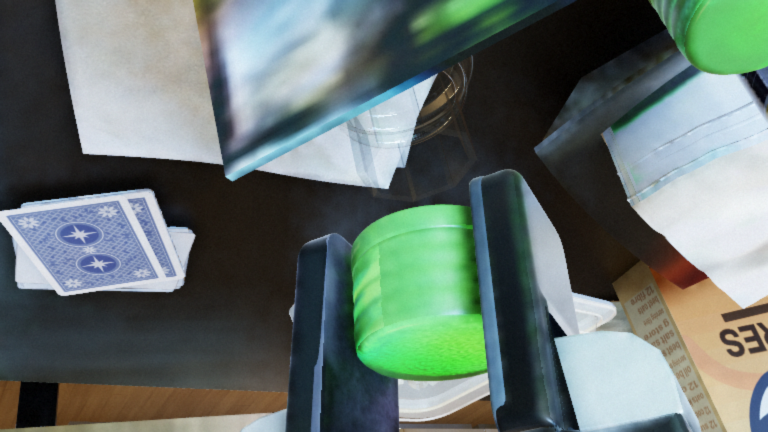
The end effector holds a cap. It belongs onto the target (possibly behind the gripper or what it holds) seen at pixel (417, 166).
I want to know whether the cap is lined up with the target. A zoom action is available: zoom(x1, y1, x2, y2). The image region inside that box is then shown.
zoom(270, 60, 590, 380)
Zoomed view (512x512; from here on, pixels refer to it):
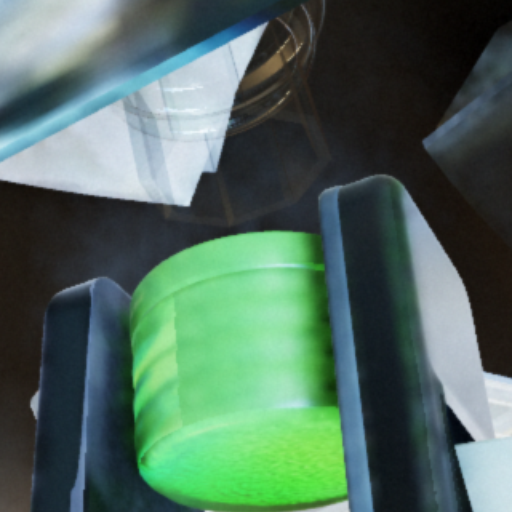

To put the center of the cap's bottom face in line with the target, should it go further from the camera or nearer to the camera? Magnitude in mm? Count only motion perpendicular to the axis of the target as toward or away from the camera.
1.5 mm nearer

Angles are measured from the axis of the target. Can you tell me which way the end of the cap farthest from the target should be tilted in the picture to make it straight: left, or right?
Right

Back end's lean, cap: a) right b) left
b

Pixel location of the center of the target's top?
(236, 169)

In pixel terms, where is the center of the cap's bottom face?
(260, 301)

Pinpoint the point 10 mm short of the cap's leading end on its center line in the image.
(269, 393)

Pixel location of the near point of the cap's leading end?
(241, 231)

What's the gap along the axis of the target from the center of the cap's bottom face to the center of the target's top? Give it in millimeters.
15.2 mm

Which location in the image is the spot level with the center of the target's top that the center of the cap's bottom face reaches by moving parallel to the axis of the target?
(229, 180)

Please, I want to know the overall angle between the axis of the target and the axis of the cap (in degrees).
8
